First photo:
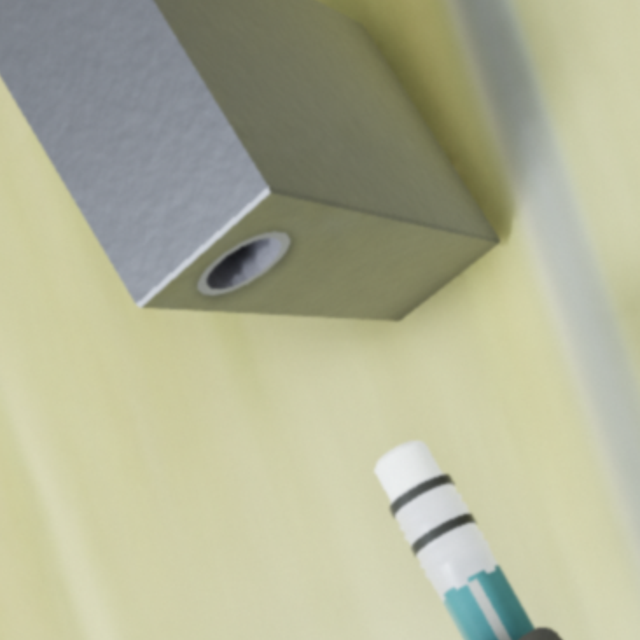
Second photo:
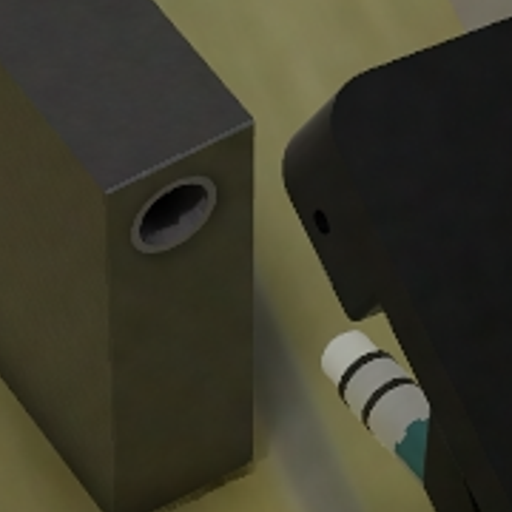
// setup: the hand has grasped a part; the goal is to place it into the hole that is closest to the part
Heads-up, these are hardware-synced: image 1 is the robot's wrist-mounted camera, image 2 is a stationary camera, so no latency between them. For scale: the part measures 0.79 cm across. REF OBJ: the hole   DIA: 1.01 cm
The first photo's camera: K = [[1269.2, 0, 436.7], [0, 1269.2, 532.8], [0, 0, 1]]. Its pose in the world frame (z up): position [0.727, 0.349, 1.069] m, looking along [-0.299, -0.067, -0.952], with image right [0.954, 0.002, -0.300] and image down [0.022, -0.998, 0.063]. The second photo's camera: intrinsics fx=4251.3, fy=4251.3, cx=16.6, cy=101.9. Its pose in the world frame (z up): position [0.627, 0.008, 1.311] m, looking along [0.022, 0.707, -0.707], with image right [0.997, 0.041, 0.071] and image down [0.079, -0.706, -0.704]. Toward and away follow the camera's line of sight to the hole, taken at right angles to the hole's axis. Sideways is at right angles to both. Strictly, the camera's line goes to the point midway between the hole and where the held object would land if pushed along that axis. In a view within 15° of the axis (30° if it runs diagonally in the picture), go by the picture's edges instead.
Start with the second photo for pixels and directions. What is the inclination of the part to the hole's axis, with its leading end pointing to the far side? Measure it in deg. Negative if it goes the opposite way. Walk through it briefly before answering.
If it were straight, the part would be seen about 60° from end-on
It's seen about 55° from end-on
Its tail end leans 60 - 55 = 5° to the near side, so its leading end points to the far side
Answer: +5
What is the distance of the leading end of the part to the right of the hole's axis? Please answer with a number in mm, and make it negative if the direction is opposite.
+5.3
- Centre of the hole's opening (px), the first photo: (244, 264)
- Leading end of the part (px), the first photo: (397, 453)
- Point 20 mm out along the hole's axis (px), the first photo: (329, 404)
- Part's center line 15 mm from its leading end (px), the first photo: (461, 566)
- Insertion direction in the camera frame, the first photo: [-0.52, -0.85, 0.11]
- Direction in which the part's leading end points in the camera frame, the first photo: [-0.48, -0.86, 0.18]
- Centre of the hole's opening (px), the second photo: (174, 214)
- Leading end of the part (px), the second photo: (341, 349)
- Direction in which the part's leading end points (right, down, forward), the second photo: [-0.50, -0.58, 0.64]
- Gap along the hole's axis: 29.9 mm
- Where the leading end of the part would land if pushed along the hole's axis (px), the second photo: (208, 188)
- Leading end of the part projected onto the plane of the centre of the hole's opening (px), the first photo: (265, 237)
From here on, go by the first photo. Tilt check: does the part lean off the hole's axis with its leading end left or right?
Right
